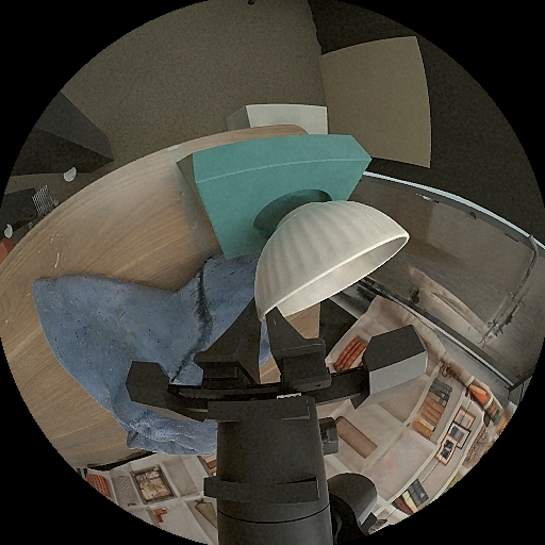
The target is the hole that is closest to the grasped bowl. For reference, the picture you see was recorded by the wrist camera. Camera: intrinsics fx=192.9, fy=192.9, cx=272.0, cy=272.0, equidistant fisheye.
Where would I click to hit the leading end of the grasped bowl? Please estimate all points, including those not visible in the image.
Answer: (302, 223)
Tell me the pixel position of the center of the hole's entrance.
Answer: (294, 217)
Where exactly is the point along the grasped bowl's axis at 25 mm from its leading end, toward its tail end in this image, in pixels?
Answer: (315, 245)
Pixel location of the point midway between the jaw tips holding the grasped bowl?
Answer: (263, 297)
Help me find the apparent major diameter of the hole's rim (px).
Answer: 84
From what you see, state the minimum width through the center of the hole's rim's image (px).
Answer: 41
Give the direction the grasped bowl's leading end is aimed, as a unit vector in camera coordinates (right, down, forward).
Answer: [-0.41, -0.86, 0.32]
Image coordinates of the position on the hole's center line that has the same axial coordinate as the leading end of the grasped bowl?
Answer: (297, 224)
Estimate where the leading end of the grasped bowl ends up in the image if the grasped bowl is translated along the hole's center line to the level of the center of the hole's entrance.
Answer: (299, 216)
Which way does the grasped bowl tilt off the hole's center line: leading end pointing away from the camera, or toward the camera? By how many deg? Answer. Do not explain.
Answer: 1.4° away
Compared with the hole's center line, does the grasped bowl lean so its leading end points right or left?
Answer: left
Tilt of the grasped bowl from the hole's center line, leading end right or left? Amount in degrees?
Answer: 7.1° left
